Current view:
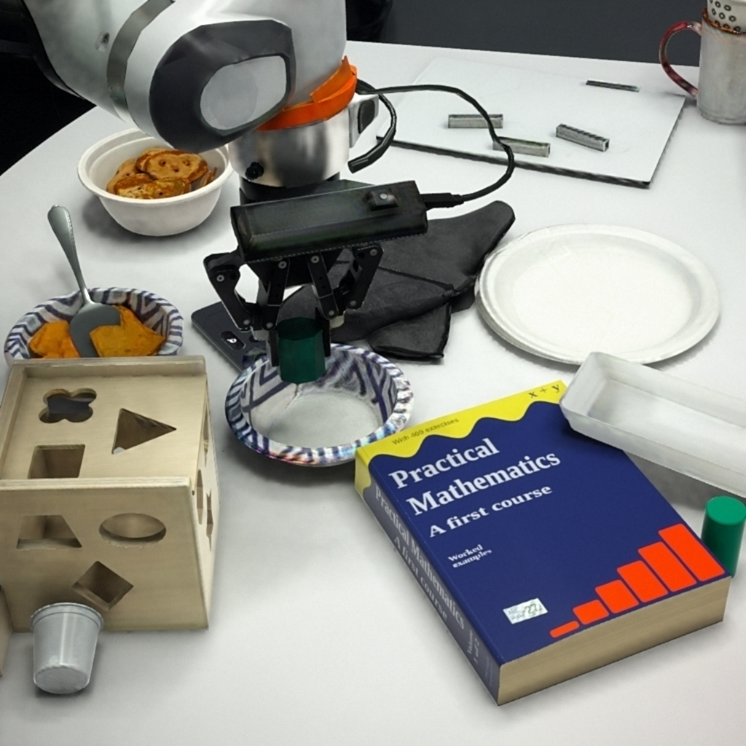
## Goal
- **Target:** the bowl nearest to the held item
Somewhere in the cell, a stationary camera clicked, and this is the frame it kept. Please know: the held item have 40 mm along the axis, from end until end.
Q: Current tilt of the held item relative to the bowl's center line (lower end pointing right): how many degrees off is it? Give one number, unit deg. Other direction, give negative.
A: 2
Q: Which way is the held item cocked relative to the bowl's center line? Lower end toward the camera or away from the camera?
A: Toward
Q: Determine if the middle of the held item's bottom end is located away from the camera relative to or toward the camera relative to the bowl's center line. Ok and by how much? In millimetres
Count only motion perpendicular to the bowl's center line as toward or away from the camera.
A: 5.3 mm away
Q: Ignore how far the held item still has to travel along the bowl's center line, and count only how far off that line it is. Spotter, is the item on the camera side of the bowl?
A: No
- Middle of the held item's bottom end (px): (301, 371)
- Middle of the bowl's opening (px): (318, 396)
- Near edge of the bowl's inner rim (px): (322, 448)
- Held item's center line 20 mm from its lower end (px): (299, 350)
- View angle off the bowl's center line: 51 degrees
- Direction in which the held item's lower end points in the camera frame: [0.06, 0.86, 0.50]
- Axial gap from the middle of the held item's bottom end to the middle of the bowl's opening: 22.3 mm
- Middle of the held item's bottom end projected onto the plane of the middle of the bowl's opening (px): (302, 393)
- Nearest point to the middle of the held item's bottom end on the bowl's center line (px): (317, 375)
